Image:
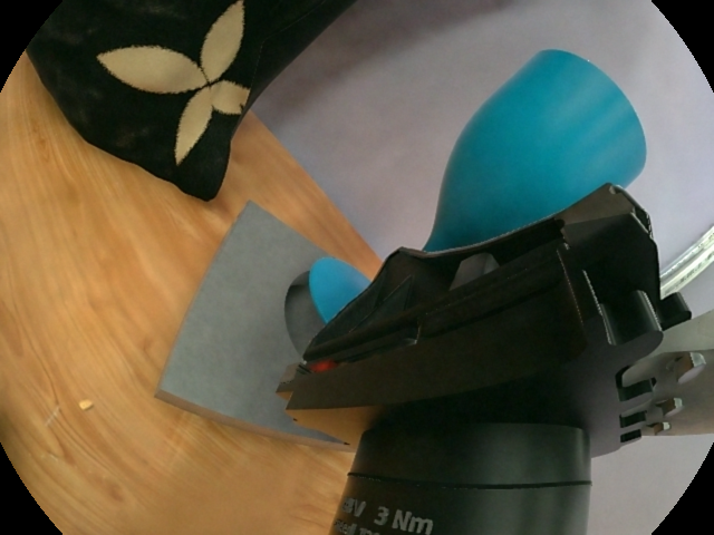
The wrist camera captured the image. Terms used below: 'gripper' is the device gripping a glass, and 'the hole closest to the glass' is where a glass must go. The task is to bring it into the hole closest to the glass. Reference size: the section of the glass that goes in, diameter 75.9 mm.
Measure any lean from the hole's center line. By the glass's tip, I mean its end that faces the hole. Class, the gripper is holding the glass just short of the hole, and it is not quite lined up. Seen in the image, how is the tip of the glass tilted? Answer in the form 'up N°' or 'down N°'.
down 8°
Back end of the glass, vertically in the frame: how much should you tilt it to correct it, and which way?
8°, down
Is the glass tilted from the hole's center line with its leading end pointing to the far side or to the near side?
Near side
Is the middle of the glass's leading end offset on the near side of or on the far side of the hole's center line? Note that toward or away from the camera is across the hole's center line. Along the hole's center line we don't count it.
Near side
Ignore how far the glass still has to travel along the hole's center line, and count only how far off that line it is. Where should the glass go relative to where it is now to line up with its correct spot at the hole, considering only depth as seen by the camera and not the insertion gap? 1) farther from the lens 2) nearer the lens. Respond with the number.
1
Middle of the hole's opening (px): (337, 324)
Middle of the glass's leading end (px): (361, 311)
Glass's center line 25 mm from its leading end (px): (394, 285)
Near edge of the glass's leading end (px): (326, 328)
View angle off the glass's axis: 63°
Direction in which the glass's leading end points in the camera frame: [-0.69, 0.62, 0.37]
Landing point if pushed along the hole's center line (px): (331, 328)
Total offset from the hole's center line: 7.3 mm
